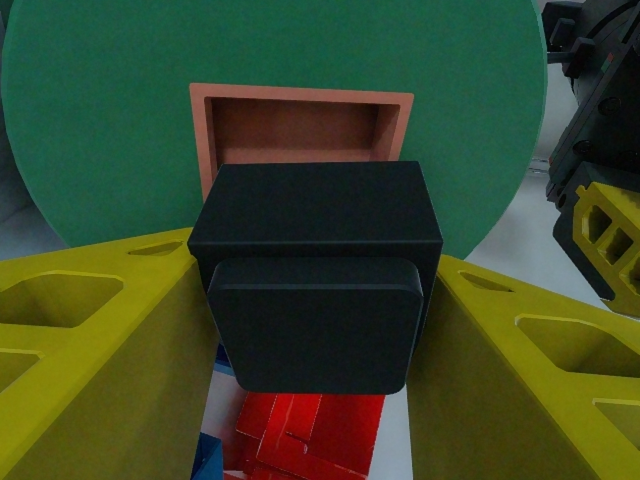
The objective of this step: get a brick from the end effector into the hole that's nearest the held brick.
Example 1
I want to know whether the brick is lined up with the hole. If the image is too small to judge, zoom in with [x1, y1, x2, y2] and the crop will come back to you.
[120, 50, 490, 420]
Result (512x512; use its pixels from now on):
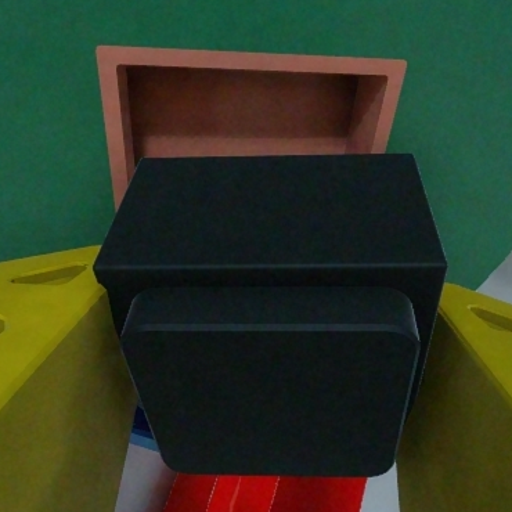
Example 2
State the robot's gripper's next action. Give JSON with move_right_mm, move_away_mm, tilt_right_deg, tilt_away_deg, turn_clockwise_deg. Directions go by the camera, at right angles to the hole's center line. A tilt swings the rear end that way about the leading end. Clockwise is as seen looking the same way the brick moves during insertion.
{"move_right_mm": -2.0, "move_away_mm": -4.9, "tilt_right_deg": 10, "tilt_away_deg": 0, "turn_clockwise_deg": 8}
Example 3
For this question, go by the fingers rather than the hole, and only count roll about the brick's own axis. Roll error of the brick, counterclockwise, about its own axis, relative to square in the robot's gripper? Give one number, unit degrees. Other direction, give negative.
7
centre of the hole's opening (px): (250, 187)
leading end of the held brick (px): (280, 258)
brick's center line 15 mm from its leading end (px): (275, 345)
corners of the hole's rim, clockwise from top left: (115, 63), (389, 75), (343, 273), (137, 278)
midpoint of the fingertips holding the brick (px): (276, 281)
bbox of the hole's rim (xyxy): [115, 63, 389, 278]
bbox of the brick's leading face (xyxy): [139, 151, 414, 335]
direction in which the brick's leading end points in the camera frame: [0.04, -0.67, 0.75]
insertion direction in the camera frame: [-0.14, -0.64, 0.75]
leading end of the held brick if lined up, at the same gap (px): (259, 232)
